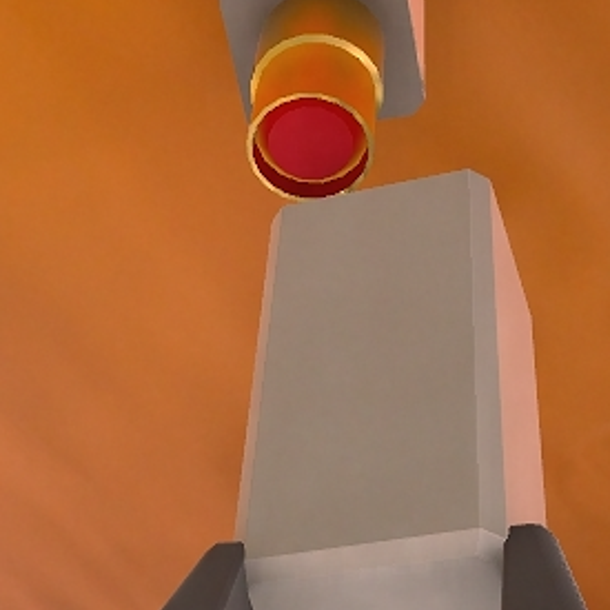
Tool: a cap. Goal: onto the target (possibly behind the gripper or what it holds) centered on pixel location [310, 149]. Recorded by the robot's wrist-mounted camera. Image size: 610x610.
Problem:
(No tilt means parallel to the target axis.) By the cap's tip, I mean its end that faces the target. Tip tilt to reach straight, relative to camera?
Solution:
6° away from the camera.

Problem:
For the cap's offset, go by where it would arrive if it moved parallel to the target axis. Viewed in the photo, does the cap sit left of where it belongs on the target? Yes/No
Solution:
No

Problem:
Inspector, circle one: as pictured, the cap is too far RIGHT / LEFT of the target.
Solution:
Right

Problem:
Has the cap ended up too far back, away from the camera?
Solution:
Yes

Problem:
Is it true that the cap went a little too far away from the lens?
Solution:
Yes
